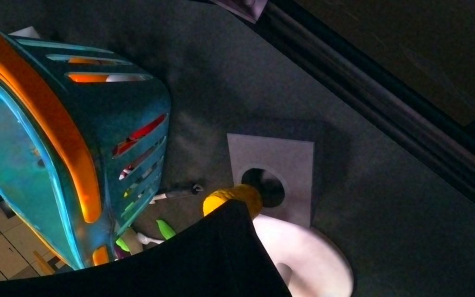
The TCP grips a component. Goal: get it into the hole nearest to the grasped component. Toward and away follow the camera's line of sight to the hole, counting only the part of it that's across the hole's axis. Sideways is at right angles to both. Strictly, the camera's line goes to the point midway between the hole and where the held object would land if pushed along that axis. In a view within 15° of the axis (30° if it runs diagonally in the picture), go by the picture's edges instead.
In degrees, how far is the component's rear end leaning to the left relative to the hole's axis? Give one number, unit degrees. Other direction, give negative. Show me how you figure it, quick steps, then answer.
Leading end at (250, 197)
10 mm back along its center line: (242, 203)
If it were straight, that would be at (244, 205)
The difference has a component of 2.9 px to the left
At about 1.29 px/mm, that's 2.9 / 1.29 = 2.2 mm
Its rear end leans asin(2.2 / 10) = 13° that way, so its leading end points to the right
Answer: 13
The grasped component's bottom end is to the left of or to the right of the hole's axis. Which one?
left
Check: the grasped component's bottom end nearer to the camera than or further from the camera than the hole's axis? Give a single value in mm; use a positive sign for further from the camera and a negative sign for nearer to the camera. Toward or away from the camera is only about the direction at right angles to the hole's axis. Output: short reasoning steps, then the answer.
Leading end at (250, 197), hole at (261, 188)
Gap along the axis ≈ 4.0 mm
Pushed straight in, it lands at (252, 195)
Its miss has a component of 11.0 px further from the camera
Scale that way ≈ 0.87 px/mm
Offset = 11.0 / 0.87 = 12.6 mm
Answer: 12.6
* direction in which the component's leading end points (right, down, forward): [0.64, -0.28, 0.71]
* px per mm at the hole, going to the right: 1.3
